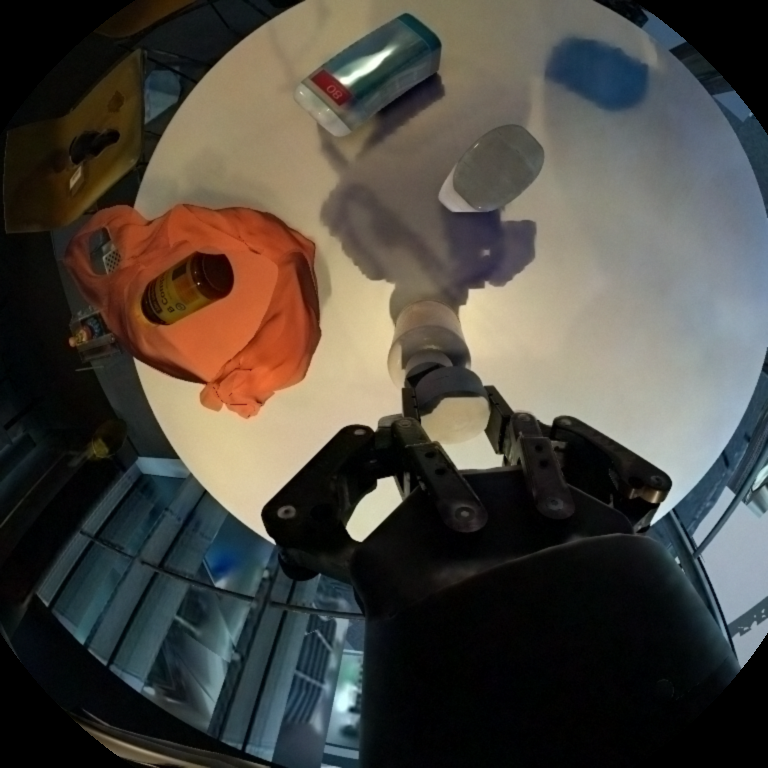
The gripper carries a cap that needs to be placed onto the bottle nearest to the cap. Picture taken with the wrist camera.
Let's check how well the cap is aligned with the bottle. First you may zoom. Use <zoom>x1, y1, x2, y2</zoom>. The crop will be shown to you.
<zoom>390, 310, 520, 440</zoom>
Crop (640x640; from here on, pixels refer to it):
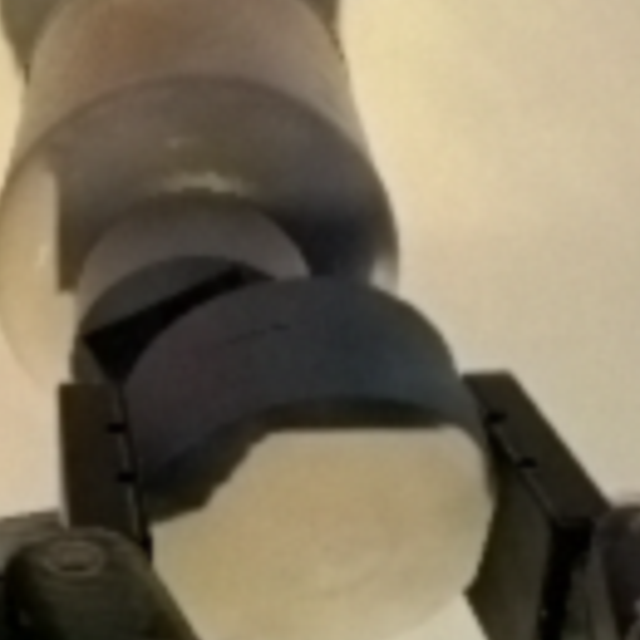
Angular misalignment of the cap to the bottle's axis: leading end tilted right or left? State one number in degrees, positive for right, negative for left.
-4
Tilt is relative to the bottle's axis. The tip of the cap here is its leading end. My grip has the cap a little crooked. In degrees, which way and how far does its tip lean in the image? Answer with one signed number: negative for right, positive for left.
4°
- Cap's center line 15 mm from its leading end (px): (310, 513)
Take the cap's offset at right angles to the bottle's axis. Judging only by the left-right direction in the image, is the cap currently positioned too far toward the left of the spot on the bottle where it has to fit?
No
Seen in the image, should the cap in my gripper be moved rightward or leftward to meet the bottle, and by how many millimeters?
Leftward, 10.4 mm
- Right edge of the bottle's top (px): (324, 359)
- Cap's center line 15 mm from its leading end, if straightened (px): (299, 495)
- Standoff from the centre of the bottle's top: 19.0 mm
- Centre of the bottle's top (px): (197, 369)
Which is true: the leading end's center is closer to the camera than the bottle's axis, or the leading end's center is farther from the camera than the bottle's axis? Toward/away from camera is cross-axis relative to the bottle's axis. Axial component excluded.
Closer
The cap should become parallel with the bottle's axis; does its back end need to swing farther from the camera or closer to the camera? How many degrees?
Closer, 10°
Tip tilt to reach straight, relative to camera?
10° away from the camera.
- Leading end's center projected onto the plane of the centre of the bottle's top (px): (279, 331)
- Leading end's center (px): (290, 416)
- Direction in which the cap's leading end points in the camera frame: [0.01, -0.64, 0.77]
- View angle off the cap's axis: 43°
